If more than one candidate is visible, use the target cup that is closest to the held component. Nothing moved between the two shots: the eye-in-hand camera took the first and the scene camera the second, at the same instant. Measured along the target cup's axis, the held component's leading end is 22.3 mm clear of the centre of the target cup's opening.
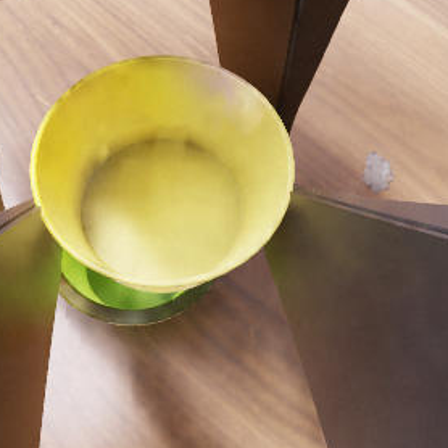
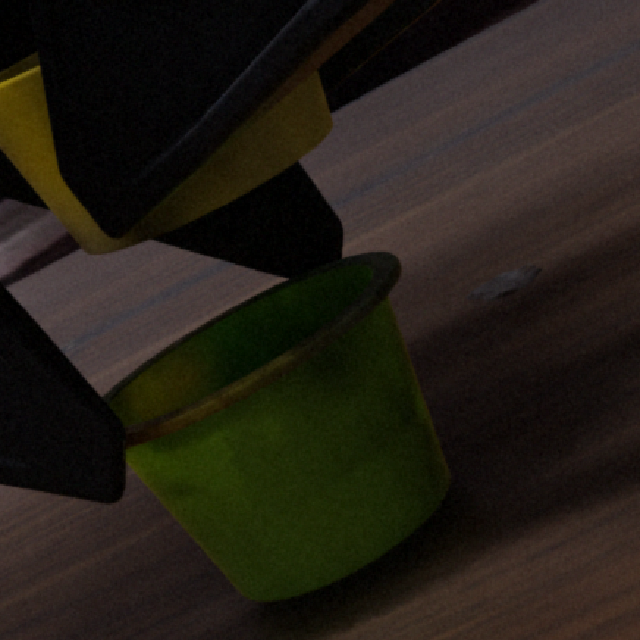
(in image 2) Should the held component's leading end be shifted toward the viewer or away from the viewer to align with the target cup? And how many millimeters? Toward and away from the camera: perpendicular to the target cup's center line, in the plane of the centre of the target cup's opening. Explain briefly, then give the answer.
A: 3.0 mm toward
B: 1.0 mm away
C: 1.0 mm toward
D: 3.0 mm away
Image 2: leading end at (209, 186), target cup at (235, 342)
Image 1: leading end at (161, 209), target cup at (131, 231)
Let g be the gap along the axis, d the offset away from image 2's camera, and s the offset to the right in image 2
s ≈ 8.3 mm
In image 2 it looks 22.4 mm out along the axis: 0.98 g + 0.2 d = 22.4
In image 1 it looks 7.8 mm across the axis (right is positive): 0.74 d + 0.67 s = 7.8
Solving: g = 22.2 mm, d = 3.0 mm
Answer: A

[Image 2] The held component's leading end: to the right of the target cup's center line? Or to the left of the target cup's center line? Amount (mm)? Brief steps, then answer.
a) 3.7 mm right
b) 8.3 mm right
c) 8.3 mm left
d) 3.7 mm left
Leading end at (209, 186), target cup at (235, 342)
Gap along the axis ≈ 22.3 mm
Pushed straight in, it lands at (280, 312)
Its miss has a component of 53.7 px to the right
Scale that way ≈ 6.44 px/mm
Offset = 53.7 / 6.44 = 8.3 mm
Answer: b

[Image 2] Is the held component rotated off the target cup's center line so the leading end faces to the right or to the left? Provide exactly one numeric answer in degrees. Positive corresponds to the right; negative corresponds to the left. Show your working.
Leading end at (209, 186)
10 mm back along its center line: (178, 127)
If it were straight, that would be at (176, 128)
The difference has a component of 1.7 px to the right
At about 6.64 px/mm, that's 1.7 / 6.64 = 0.3 mm
Its top leans asin(0.3 / 10) = 2° that way, so its leading end points to the left
Answer: -2

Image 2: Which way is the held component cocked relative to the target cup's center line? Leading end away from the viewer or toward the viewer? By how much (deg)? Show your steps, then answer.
If it were straight, the held component would be seen about 84° from end-on
It's seen about 81° from end-on
Its top leans 84 - 81 = 3° toward the viewer, so its leading end points away from the viewer
Answer: 3 deg away
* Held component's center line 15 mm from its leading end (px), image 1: (162, 183)
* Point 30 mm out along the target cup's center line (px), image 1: (126, 183)
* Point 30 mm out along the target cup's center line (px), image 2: (136, 170)
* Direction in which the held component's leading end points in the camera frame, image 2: [0.43, 0.84, 0.34]
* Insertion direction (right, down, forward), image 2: [0.46, 0.84, 0.29]
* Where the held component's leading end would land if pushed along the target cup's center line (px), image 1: (160, 241)

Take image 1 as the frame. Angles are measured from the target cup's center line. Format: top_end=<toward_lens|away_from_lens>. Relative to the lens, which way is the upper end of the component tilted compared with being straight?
top_end=toward_lens

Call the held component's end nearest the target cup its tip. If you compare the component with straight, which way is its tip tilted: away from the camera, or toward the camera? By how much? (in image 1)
Away from the camera, 3 degrees

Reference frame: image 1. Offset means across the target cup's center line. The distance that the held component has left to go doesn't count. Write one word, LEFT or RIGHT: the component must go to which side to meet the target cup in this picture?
LEFT

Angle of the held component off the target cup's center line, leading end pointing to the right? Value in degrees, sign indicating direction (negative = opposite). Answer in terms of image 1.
+1
